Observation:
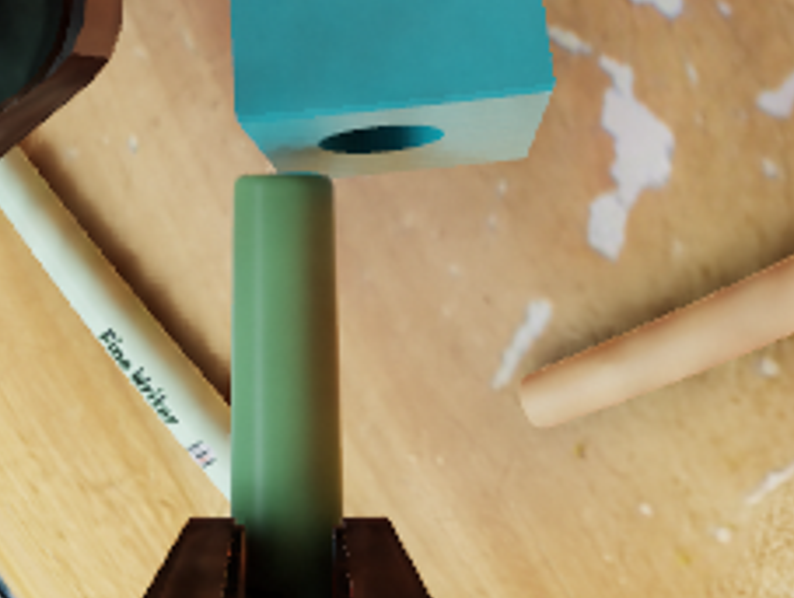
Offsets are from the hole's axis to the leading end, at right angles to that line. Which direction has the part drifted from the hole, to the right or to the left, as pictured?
It has drifted to the left.

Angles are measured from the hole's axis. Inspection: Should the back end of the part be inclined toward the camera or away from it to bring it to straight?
The back end should be inclined 9° toward the camera.

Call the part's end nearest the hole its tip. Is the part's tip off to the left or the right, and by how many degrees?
The right, 4°
